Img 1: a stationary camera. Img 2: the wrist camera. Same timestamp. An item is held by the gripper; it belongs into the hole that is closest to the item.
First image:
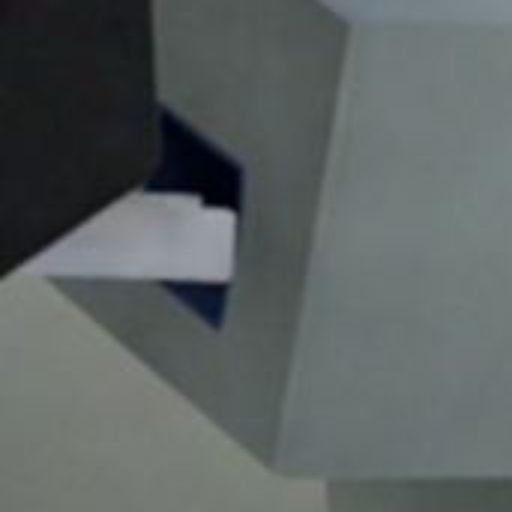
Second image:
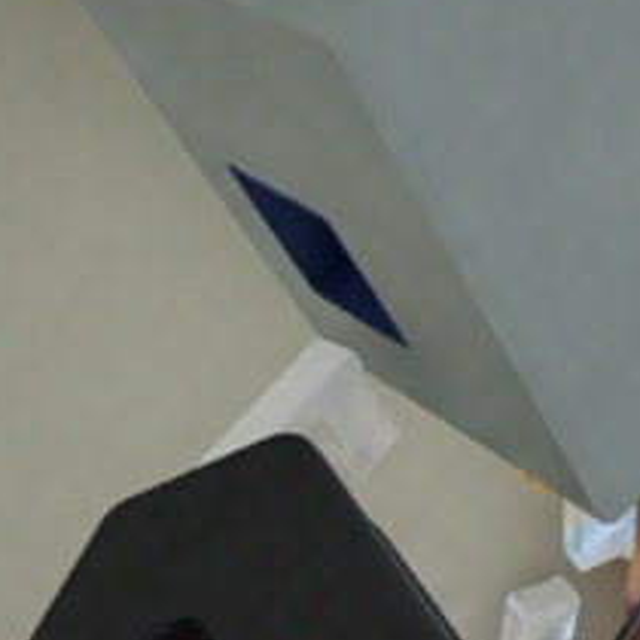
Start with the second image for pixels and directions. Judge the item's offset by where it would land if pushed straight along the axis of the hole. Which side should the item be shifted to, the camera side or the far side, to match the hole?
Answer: The camera side, 5 mm.
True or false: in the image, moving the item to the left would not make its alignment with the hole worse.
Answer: True
